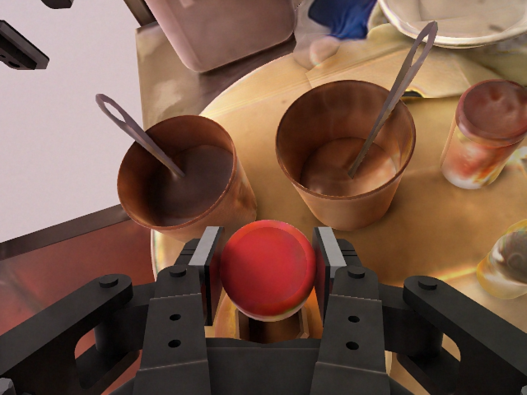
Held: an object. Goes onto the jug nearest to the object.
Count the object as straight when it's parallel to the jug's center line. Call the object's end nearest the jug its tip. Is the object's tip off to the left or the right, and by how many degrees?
The left, 13°
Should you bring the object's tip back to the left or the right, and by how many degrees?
The right, 13°
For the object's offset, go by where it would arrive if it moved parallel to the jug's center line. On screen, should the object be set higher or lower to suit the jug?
lower
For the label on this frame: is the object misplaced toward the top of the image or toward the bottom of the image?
Top
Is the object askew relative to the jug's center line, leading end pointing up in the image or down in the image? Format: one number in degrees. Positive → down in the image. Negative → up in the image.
-1
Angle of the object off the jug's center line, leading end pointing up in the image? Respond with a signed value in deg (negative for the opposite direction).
1
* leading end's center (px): (268, 276)
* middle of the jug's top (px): (268, 321)
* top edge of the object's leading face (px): (268, 234)
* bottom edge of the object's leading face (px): (269, 322)
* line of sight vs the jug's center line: 14°
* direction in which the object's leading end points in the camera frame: [0.02, 0.39, 0.92]
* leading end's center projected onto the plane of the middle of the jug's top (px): (272, 279)
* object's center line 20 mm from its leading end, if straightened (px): (256, 264)
